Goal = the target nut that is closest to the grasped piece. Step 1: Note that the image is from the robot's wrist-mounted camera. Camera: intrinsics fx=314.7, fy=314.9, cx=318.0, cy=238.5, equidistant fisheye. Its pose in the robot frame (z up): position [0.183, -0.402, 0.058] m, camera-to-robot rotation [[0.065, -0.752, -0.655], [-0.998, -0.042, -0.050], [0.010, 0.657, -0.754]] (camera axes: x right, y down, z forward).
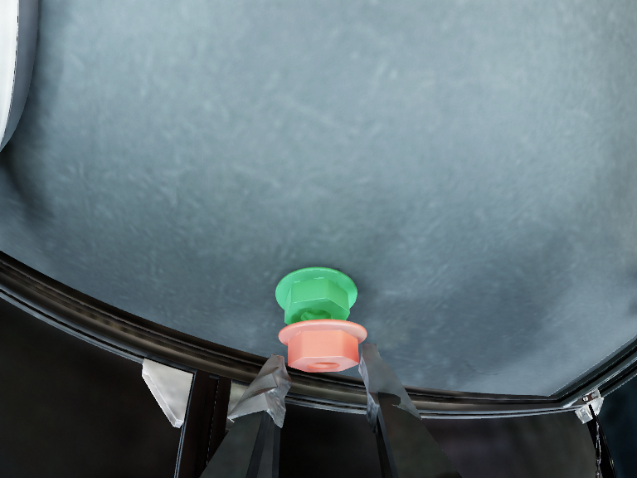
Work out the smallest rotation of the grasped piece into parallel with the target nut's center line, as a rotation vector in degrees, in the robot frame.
[-1, 12, 0]
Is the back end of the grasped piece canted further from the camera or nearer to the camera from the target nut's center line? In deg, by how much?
12° further
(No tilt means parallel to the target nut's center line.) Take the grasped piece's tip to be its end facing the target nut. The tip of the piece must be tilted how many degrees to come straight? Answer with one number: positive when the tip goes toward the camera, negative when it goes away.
-12°
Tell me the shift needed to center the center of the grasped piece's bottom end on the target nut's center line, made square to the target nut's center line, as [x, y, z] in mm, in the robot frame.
[1.9, 2.5, 0.0]
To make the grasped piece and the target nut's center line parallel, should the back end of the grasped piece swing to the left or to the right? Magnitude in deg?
0°
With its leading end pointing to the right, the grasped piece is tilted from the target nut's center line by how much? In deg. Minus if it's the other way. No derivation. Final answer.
0
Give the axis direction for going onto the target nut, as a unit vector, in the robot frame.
[0.00, 0.00, -1.00]
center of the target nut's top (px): (316, 318)
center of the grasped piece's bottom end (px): (322, 334)
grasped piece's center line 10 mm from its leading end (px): (323, 358)
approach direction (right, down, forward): [-0.01, -0.66, 0.75]
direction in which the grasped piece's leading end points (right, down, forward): [-0.02, -0.80, 0.59]
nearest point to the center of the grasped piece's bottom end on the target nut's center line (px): (316, 331)
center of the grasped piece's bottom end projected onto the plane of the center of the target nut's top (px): (322, 321)
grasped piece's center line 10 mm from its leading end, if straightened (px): (323, 356)
